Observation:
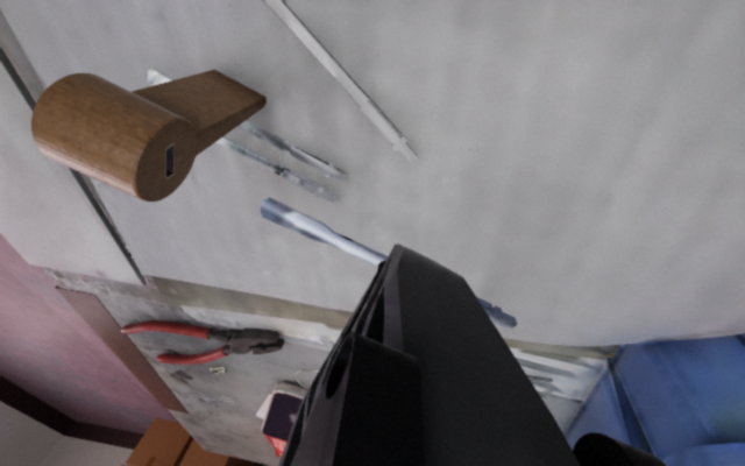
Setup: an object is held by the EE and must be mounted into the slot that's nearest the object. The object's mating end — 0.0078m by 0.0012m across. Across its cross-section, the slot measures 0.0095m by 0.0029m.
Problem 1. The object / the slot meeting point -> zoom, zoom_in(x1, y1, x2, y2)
zoom_in(40, 100, 320, 380)
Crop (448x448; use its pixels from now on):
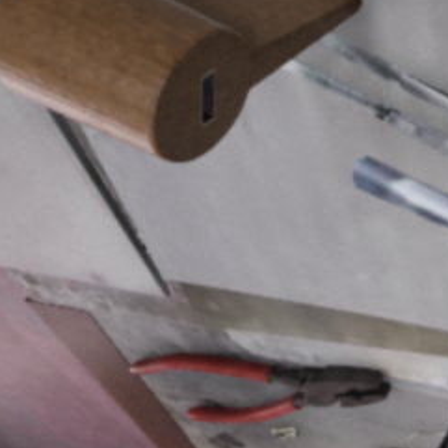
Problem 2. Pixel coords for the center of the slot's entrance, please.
(208, 99)
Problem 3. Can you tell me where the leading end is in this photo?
(354, 169)
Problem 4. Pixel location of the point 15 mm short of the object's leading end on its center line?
(426, 203)
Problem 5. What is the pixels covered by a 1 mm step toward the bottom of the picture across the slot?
5.9
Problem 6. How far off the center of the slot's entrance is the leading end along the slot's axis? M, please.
0.0255 m
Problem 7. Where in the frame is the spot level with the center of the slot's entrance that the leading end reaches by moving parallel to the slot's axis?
(222, 107)
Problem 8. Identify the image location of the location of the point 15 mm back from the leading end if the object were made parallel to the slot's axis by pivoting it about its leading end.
(426, 203)
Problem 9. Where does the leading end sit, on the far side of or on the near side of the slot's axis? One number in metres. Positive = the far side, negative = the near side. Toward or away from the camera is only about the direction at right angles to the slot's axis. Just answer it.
0.0054
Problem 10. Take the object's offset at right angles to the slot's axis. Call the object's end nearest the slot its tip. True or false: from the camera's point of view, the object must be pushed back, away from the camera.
False
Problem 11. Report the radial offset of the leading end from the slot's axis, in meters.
0.0054 m
